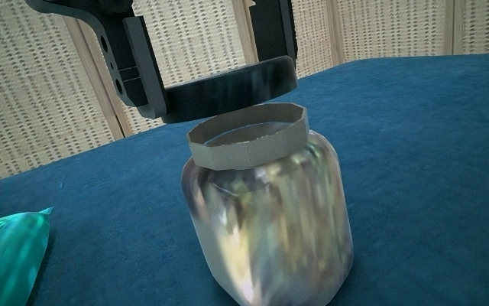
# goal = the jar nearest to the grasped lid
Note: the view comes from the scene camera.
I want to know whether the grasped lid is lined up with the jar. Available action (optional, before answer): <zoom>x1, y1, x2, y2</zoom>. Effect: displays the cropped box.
<zoom>130, 0, 390, 260</zoom>
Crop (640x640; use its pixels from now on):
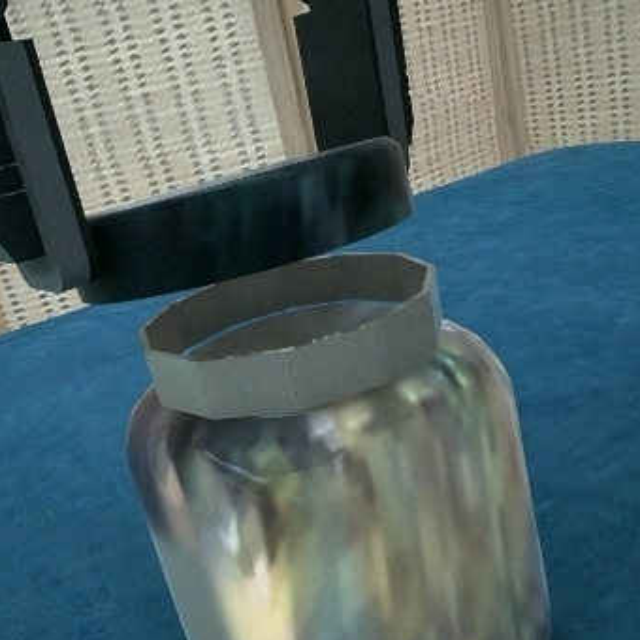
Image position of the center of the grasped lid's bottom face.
(245, 252)
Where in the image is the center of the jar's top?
(283, 298)
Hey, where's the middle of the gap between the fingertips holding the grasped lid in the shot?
(233, 224)
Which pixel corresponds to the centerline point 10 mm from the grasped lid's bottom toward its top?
(231, 201)
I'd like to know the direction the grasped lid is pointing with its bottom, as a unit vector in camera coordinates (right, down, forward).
[0.26, 0.92, 0.28]
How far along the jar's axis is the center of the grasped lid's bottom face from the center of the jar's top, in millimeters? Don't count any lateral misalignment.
11 mm
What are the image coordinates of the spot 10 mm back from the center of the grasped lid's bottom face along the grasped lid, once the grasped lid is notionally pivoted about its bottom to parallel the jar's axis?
(233, 202)
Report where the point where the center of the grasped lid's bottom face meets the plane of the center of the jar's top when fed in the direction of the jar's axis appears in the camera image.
(258, 304)
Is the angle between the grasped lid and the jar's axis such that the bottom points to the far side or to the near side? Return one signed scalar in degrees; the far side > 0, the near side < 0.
-5
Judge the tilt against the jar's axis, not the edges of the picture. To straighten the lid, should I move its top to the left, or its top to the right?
Top to the right
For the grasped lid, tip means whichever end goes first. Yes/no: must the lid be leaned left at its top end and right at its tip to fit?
no
